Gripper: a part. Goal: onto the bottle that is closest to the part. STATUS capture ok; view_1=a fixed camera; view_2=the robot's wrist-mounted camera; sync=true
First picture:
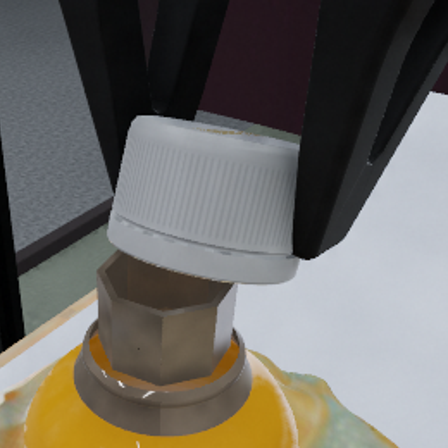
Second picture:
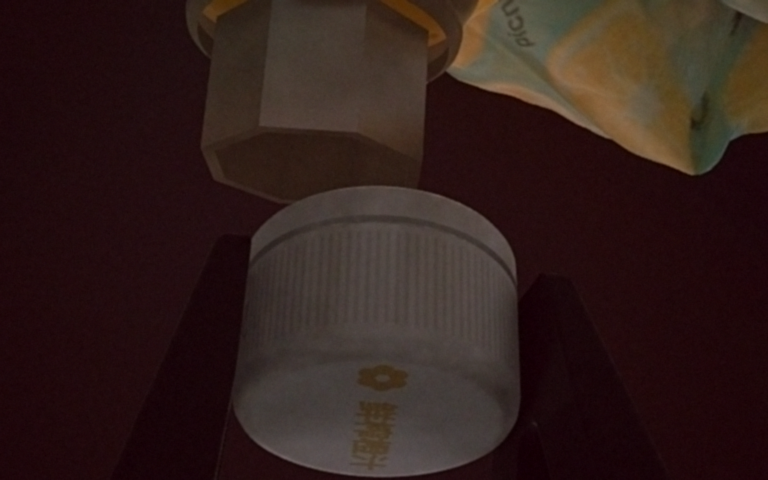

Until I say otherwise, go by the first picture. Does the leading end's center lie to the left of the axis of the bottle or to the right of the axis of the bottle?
Right

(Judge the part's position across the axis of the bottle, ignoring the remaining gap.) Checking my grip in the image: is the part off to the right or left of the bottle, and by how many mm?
Right, 5.5 mm

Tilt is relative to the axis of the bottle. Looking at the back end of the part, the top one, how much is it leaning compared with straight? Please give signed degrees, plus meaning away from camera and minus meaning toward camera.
+19°

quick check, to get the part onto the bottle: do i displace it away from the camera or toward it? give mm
away from the camera, 8.4 mm

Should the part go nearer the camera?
No

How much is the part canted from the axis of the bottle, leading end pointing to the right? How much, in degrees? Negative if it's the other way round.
-9

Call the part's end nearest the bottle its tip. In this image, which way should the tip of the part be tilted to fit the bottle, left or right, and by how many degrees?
Right, 9 degrees
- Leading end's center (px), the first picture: (200, 253)
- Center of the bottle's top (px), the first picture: (167, 273)
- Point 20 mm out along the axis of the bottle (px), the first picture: (171, 171)
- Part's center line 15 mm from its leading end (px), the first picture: (222, 160)
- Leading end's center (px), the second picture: (380, 272)
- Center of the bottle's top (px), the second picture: (313, 171)
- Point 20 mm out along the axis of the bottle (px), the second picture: (298, 345)
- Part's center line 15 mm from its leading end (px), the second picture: (376, 387)
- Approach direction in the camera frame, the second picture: [0.06, -0.96, 0.29]
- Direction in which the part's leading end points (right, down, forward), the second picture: [0.02, -0.79, 0.61]
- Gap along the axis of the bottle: 9.8 mm
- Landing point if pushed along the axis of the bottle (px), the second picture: (385, 192)
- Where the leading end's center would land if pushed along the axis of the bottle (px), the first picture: (196, 302)
